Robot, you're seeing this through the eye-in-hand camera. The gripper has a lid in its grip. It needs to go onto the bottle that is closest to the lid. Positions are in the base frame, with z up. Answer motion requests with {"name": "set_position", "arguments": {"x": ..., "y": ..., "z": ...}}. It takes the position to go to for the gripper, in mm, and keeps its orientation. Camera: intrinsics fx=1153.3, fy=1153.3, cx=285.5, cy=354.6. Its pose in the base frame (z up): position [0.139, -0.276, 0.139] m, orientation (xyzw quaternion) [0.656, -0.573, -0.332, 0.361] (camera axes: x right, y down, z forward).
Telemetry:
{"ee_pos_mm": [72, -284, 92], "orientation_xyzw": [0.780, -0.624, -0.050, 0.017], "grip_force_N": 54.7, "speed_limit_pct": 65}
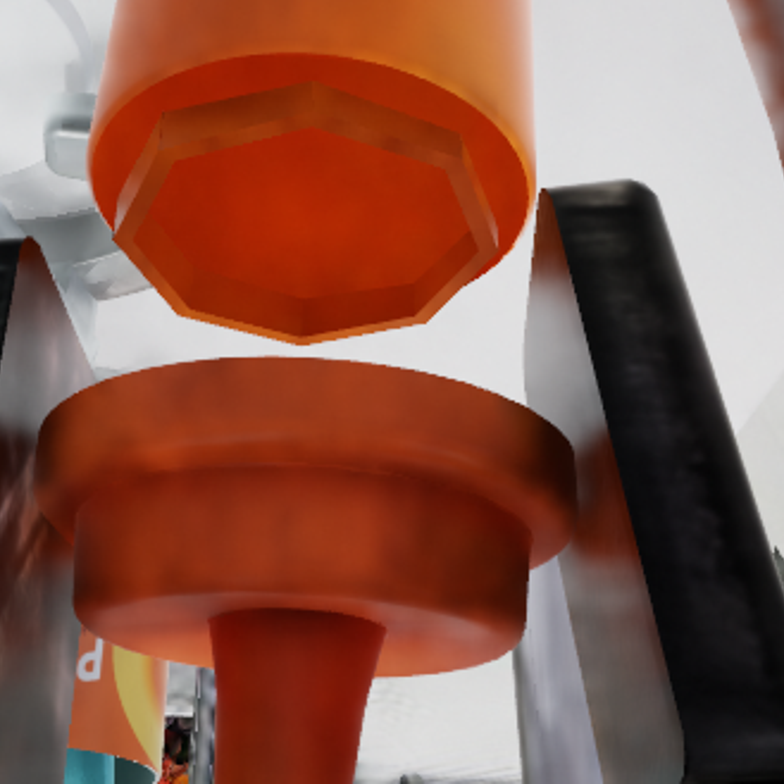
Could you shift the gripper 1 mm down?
{"name": "set_position", "arguments": {"x": 72, "y": -284, "z": 91}}
